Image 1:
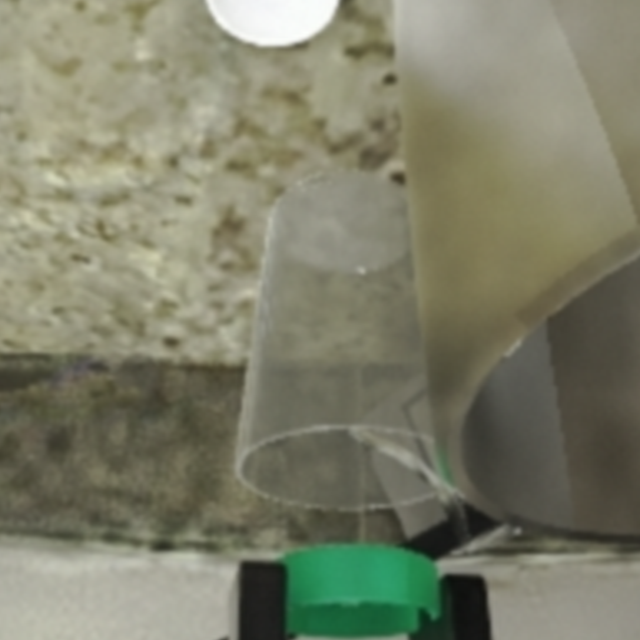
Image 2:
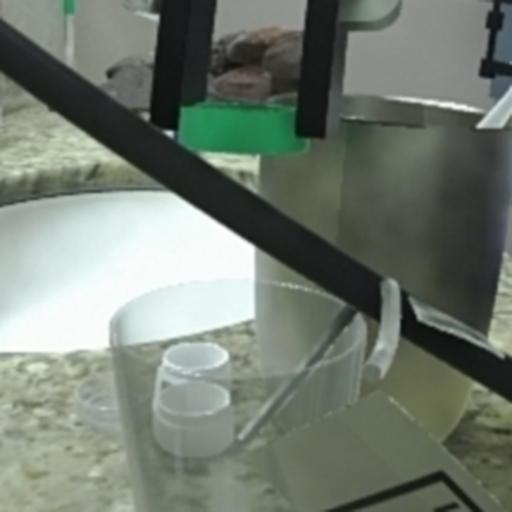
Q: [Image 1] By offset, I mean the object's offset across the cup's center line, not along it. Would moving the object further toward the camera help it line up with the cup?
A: No
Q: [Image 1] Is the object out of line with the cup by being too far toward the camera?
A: Yes
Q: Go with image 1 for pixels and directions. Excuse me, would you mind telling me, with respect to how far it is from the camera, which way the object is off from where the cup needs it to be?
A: Too near the camera
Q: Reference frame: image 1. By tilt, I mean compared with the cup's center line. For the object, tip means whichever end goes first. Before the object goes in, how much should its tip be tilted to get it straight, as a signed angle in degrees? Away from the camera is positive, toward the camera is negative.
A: -4°
